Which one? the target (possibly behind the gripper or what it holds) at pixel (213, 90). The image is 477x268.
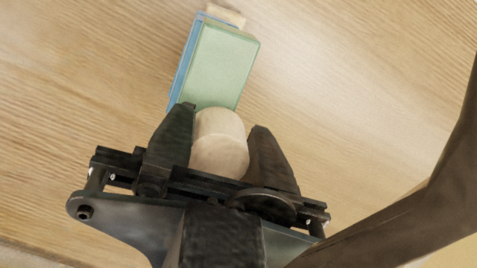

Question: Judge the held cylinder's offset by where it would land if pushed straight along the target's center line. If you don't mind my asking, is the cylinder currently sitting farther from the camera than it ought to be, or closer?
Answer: farther
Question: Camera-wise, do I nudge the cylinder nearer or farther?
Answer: nearer
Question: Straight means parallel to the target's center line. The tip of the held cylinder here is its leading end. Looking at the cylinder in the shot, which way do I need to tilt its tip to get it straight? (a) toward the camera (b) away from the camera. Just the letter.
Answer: b
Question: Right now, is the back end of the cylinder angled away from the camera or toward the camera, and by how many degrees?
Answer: Away from the camera, 3 degrees
